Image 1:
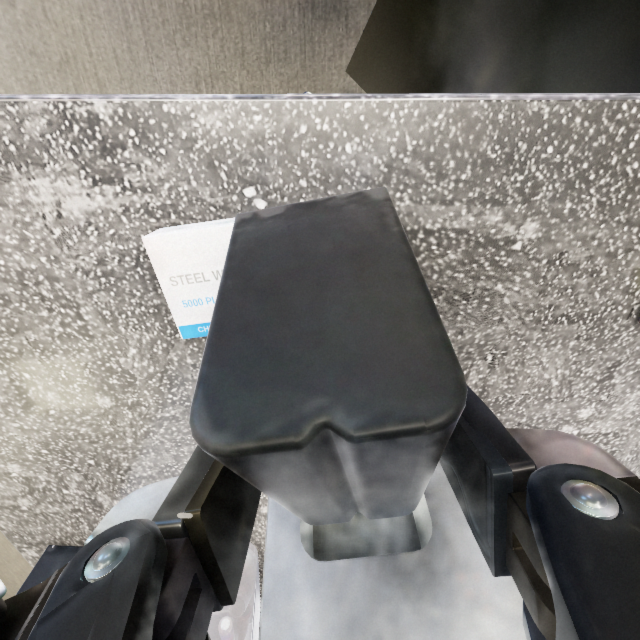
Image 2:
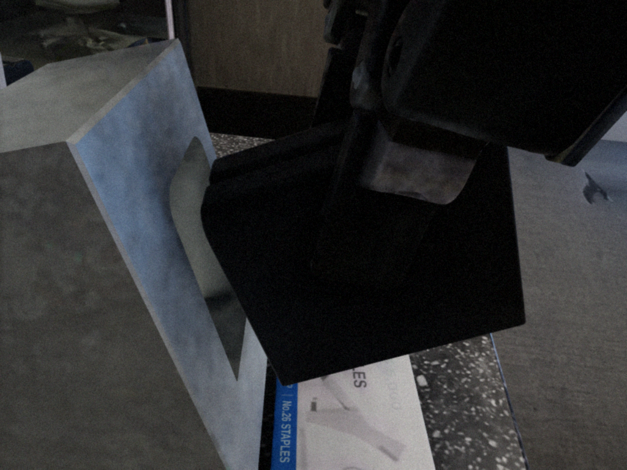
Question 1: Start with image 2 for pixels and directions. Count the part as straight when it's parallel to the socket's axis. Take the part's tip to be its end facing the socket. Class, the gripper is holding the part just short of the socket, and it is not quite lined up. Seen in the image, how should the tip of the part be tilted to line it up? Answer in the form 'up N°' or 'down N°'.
up 7°

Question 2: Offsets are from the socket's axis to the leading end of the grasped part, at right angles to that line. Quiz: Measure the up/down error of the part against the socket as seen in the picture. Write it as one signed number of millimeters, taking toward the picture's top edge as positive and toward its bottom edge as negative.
-5.4 mm

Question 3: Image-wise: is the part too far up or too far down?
Too far down

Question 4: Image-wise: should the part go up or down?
Up

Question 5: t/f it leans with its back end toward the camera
true

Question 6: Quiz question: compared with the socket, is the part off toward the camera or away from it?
Away from it

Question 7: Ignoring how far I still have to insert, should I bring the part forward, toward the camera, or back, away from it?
I should bring it forward.

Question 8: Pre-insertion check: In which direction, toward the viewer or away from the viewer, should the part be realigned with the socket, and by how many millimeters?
Toward the viewer, 5.0 mm
